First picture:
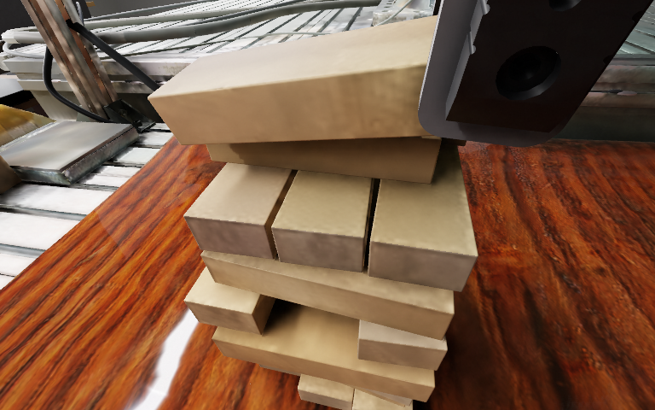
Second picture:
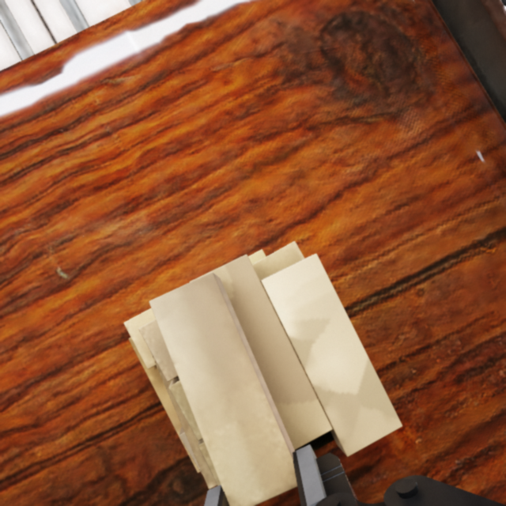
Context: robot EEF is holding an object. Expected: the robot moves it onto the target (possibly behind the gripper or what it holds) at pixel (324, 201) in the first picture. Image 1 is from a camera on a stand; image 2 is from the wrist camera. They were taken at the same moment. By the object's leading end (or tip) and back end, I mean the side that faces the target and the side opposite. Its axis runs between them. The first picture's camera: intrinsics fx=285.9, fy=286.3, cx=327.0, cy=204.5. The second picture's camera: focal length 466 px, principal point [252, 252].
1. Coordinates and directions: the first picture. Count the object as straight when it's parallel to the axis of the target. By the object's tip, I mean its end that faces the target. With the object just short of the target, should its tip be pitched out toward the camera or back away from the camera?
Out toward the camera

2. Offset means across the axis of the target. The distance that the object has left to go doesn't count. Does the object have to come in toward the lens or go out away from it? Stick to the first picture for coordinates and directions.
in

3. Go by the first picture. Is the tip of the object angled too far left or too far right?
Too far right

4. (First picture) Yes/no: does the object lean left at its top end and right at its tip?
yes

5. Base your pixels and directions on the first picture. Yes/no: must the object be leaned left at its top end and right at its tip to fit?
no

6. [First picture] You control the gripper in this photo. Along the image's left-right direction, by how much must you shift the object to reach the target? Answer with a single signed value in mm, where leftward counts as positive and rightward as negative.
-1 mm

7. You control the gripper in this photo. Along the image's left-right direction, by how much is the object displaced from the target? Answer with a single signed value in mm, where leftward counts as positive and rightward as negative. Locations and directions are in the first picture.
+1 mm

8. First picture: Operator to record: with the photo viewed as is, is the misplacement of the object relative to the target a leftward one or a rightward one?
Leftward
